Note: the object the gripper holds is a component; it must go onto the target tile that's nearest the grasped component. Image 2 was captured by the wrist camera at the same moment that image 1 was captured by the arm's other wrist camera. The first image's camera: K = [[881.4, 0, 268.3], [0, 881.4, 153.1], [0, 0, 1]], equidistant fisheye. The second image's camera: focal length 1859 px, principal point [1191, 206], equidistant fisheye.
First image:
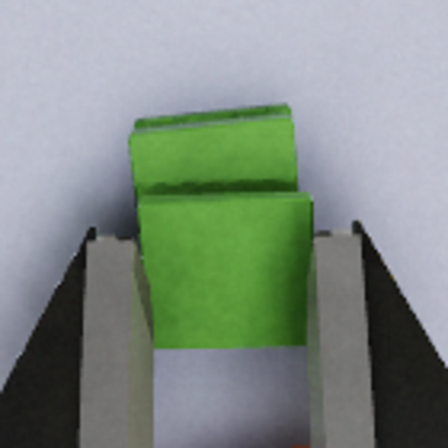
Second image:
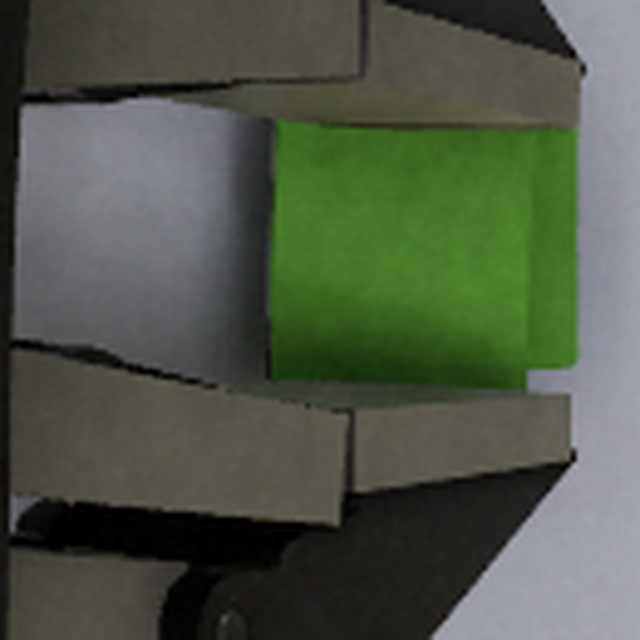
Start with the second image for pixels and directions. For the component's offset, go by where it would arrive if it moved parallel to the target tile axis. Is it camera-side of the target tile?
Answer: Yes.

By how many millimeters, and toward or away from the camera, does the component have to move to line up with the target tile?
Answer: 8 mm away from the camera.

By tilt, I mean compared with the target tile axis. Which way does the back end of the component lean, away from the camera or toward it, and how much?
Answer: Toward the camera, 7.7 degrees.

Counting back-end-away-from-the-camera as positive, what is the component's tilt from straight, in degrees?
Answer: -7.7 degrees

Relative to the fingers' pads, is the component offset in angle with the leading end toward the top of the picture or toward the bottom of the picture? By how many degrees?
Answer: Hard to tell from this view: probably between 30.0 deg up and 7.0 deg down. I'd look again from closer, or from another side.

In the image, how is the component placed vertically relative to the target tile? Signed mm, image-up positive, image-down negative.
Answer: -2 mm

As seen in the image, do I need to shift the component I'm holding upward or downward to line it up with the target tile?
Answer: upward

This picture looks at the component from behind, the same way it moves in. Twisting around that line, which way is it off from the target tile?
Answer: Clockwise.

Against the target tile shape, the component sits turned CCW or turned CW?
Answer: CW
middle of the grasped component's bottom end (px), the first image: [228, 269]
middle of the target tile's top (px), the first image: [218, 206]
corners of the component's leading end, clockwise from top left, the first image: [138, 194], [312, 190], [310, 337], [151, 340]
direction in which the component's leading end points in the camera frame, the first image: [-0.03, -0.36, 0.93]
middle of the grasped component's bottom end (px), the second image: [397, 256]
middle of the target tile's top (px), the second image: [462, 247]
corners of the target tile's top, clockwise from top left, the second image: [340, 117], [580, 118], [581, 368], [342, 382]
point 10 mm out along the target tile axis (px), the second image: [494, 254]
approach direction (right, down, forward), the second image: [-0.65, -0.05, 0.76]
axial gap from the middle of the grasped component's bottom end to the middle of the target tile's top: 6 mm
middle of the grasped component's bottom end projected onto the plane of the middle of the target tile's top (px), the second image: [382, 252]
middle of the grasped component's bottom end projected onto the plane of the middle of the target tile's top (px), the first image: [226, 256]

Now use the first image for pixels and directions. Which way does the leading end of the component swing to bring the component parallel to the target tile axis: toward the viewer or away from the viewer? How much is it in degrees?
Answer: away, 6.4 deg
